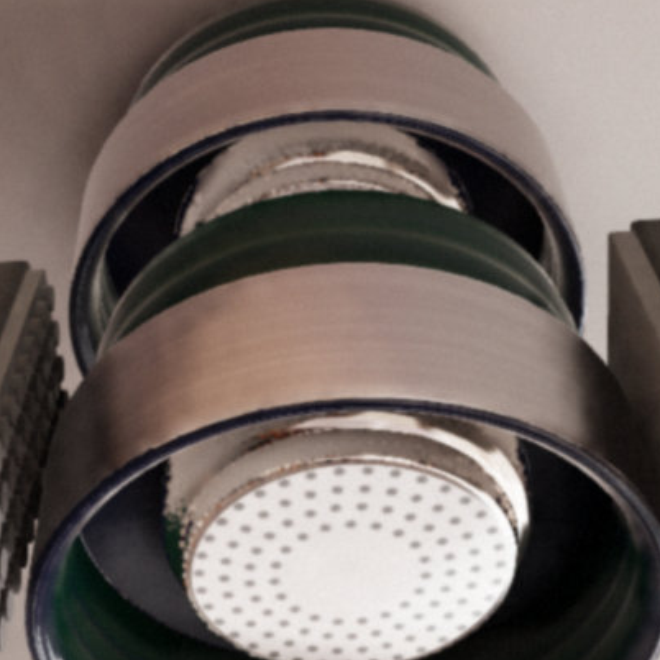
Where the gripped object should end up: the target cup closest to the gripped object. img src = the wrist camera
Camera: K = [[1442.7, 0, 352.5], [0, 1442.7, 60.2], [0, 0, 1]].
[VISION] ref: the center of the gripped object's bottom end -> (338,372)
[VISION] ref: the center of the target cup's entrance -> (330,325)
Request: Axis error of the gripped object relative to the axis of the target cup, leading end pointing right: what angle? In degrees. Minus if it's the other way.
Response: 1
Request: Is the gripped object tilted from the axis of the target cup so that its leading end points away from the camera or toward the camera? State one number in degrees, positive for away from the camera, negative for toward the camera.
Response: -1
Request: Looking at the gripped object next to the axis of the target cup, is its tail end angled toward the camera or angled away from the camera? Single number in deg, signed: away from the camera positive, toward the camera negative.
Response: 1
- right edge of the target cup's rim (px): (577,305)
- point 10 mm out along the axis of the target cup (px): (334,380)
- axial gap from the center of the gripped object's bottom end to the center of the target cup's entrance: 8.4 mm
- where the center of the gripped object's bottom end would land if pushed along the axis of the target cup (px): (335,326)
